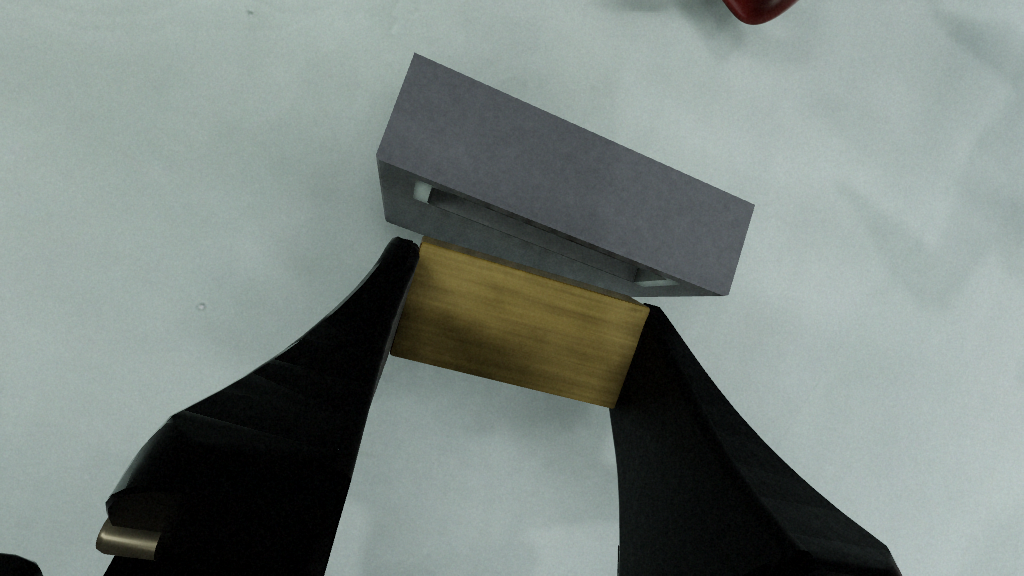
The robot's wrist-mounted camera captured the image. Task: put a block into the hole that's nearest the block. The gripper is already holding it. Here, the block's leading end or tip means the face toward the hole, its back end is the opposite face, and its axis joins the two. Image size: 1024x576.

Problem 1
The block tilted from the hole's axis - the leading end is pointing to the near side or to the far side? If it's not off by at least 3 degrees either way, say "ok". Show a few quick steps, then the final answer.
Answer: If it were straight, the block would be seen about 82° from end-on
It's seen about 96° from end-on
Its back end leans 96 - 82 = 14° to the far side, so its leading end points to the near side
=> near side
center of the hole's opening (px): (544, 240)
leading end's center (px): (536, 271)
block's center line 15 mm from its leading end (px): (517, 327)
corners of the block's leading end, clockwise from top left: (422, 234), (629, 295), (651, 308), (421, 241)
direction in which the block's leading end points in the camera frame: [0.30, -0.94, -0.15]
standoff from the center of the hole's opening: 8.5 mm
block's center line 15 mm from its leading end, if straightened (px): (516, 328)
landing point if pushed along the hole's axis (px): (546, 239)
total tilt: 14 degrees
